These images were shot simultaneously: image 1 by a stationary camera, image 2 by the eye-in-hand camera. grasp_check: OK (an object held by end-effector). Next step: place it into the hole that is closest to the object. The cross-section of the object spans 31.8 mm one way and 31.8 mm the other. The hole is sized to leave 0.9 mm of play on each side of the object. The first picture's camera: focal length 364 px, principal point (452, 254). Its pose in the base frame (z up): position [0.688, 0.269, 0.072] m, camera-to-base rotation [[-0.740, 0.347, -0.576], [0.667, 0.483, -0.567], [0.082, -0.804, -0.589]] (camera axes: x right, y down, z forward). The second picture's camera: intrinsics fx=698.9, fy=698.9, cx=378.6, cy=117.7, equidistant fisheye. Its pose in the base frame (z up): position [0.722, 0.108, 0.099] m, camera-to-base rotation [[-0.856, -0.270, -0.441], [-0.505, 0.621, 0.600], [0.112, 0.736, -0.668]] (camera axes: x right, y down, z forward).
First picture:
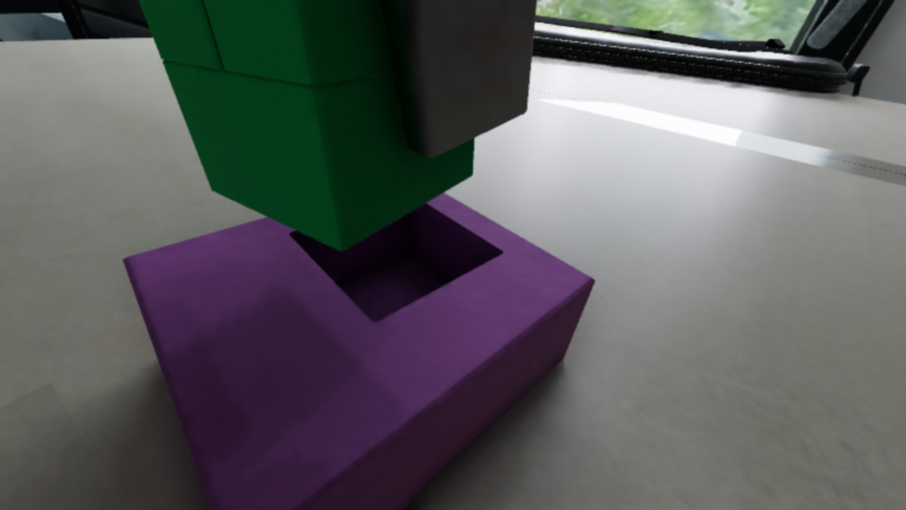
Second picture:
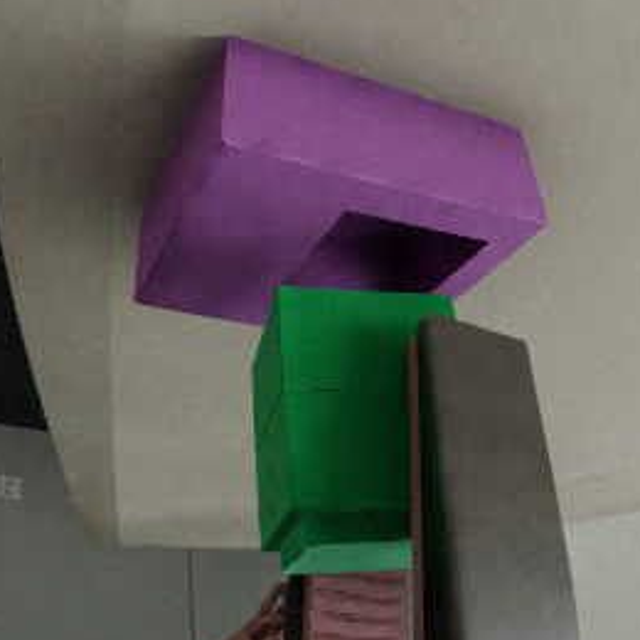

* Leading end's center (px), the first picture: (349, 182)
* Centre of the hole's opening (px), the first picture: (396, 242)
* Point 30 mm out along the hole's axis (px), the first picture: (395, 97)
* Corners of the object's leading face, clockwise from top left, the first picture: (210, 190), (354, 143), (474, 175), (342, 252)
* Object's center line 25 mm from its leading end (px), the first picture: (323, 10)
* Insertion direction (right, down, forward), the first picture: [-0.08, 0.80, 0.59]
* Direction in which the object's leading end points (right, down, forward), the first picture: [-0.02, 0.83, 0.56]
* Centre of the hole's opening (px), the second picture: (379, 268)
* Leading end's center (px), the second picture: (345, 335)
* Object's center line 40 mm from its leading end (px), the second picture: (371, 539)
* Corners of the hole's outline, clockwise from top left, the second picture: (345, 209), (490, 241), (406, 313), (274, 292)
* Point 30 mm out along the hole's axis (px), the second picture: (397, 403)
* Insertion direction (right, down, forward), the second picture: [-0.11, -0.74, 0.67]
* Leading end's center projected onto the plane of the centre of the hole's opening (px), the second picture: (338, 260)
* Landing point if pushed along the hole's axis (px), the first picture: (356, 258)
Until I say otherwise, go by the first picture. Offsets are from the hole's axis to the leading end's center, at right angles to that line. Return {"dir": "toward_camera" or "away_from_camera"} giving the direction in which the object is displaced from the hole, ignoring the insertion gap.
{"dir": "toward_camera"}
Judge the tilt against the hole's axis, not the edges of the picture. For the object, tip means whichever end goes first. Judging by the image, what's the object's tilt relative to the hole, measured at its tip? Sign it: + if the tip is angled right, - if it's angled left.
3°
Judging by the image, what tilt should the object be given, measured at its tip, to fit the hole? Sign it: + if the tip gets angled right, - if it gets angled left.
-3°
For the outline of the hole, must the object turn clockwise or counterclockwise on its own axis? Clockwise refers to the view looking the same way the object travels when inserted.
Clockwise
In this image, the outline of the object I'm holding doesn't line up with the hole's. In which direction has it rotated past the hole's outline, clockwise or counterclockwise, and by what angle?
Counterclockwise, 13°.
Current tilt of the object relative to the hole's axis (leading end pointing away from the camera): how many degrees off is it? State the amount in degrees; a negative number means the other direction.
-3
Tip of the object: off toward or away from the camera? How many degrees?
Toward, 3°
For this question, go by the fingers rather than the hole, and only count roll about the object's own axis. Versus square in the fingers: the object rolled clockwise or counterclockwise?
Counterclockwise
